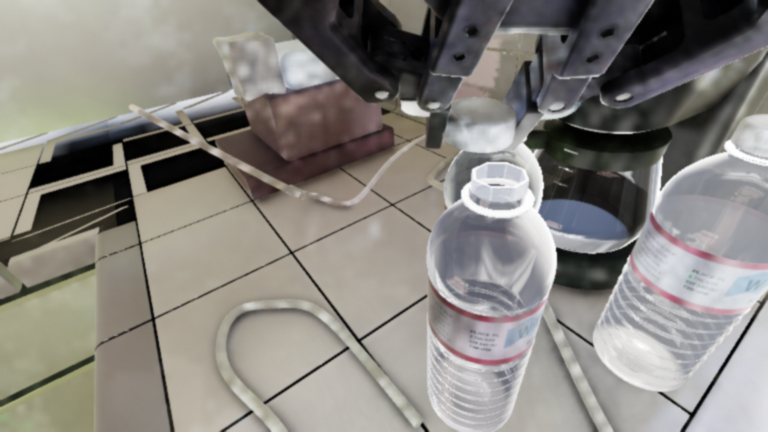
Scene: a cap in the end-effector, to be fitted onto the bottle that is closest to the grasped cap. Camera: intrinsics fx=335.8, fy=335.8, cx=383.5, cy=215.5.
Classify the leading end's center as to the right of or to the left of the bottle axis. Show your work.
Leading end at (476, 135), bottle at (499, 174)
Gap along the axis ≈ 15.2 mm
Pushed straight on, it lands at (473, 166)
Its miss has a component of 26.9 px to the left
Scale that way ≈ 2.33 px/mm
Offset = 26.9 / 2.33 = 11.5 mm
=> left
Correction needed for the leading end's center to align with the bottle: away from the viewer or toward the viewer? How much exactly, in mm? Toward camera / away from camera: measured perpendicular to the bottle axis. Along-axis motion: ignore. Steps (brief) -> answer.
Leading end at (476, 135), bottle at (499, 174)
Gap along the axis ≈ 15.2 mm
Pushed straight on, it lands at (473, 166)
Its miss has a component of 5.9 px away from the viewer
Scale that way ≈ 1.08 px/mm
Offset = 5.9 / 1.08 = 5.5 mm
=> toward, 5.5 mm
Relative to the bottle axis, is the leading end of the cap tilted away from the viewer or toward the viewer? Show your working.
Leading end at (476, 135)
10 mm back along its center line: (480, 113)
If it were straight, that would be at (478, 112)
The difference has a component of 0.6 px toward the viewer
At about 0.87 px/mm, that's 0.6 / 0.87 = 0.7 mm
Its top leans asin(0.7 / 10) = 4° that way, so its leading end points away from the viewer
=> away
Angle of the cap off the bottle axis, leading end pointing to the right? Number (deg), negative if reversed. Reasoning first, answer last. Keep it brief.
Leading end at (476, 135)
10 mm back along its center line: (480, 113)
If it were straight, that would be at (478, 112)
The difference has a component of 2.4 px to the right
At about 2.5 px/mm, that's 2.4 / 2.5 = 1.0 mm
Its top leans asin(1.0 / 10) = 6° that way, so its leading end points to the left
=> -6
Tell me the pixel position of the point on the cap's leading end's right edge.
(512, 139)
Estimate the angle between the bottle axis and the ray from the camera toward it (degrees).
61°
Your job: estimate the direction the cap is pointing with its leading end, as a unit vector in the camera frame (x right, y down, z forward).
[0.01, 0.75, 0.67]
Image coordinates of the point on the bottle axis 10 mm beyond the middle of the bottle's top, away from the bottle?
(502, 153)
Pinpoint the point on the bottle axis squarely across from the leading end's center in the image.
(504, 141)
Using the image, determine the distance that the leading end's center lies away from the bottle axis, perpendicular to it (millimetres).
12.8 mm
